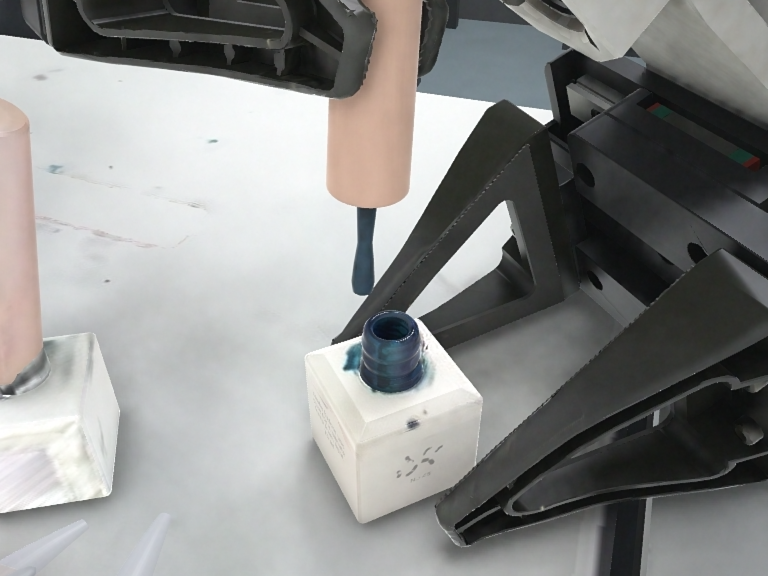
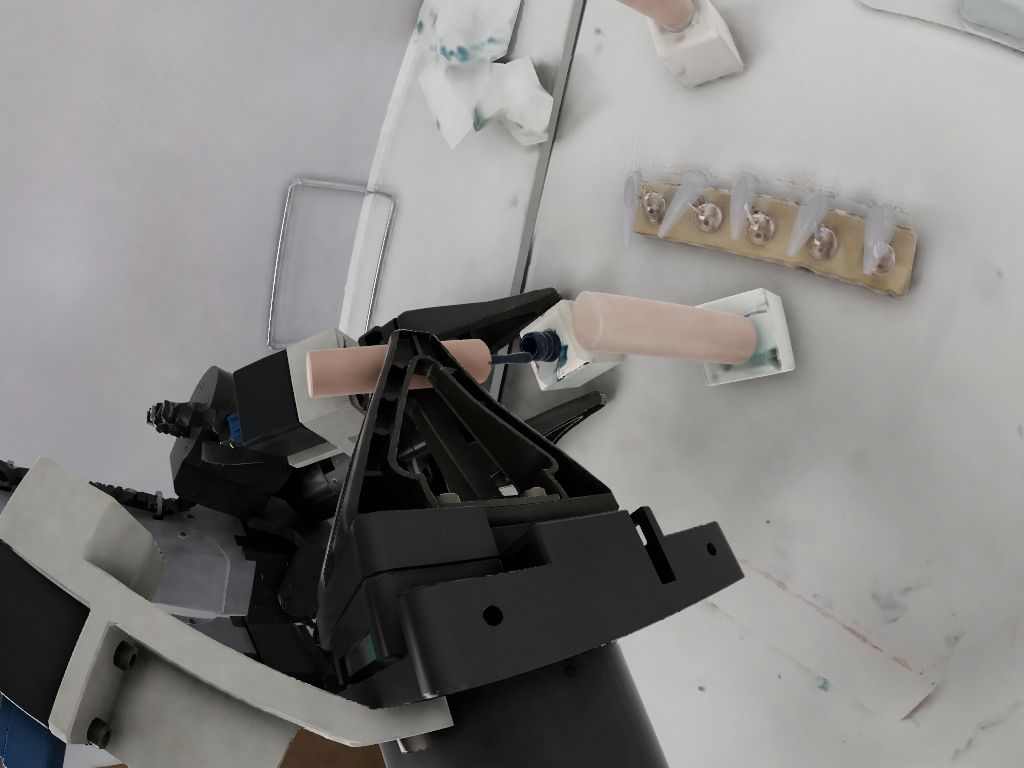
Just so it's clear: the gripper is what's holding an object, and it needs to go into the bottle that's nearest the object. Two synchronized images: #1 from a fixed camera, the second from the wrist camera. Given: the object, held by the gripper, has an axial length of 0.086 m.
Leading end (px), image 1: (362, 293)
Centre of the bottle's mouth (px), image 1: (391, 326)
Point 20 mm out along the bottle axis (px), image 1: (391, 246)
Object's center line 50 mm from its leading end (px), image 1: (374, 54)
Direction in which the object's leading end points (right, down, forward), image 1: [-0.06, 0.80, 0.60]
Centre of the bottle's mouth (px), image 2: (528, 346)
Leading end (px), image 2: (530, 357)
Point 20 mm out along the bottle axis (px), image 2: (491, 347)
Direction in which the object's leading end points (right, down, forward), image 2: [0.76, -0.09, 0.65]
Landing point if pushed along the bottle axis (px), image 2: (539, 357)
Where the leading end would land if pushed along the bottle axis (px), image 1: (362, 312)

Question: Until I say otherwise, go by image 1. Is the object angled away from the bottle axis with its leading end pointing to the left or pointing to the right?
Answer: Left

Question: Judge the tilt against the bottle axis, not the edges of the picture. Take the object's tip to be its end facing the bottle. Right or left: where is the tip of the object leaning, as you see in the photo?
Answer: left

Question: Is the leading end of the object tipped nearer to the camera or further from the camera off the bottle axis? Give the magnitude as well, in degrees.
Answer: Nearer, 1 deg

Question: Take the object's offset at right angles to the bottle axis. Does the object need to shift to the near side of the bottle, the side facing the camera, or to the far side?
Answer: near

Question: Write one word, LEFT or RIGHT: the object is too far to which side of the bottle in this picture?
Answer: LEFT

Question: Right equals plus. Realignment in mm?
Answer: 5.9 mm

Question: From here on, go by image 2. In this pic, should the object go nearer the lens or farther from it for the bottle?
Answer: Farther

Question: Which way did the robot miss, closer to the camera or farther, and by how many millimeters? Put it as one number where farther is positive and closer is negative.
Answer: -5.9 mm

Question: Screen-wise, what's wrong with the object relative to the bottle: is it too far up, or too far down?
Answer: It's too far down on the screen.

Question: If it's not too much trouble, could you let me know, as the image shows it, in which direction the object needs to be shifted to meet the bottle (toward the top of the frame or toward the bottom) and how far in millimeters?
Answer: Toward the top of the frame, 4.4 mm

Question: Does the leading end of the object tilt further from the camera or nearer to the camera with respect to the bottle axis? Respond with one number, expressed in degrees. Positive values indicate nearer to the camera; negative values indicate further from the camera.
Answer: 4

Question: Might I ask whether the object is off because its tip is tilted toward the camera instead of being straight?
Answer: Yes
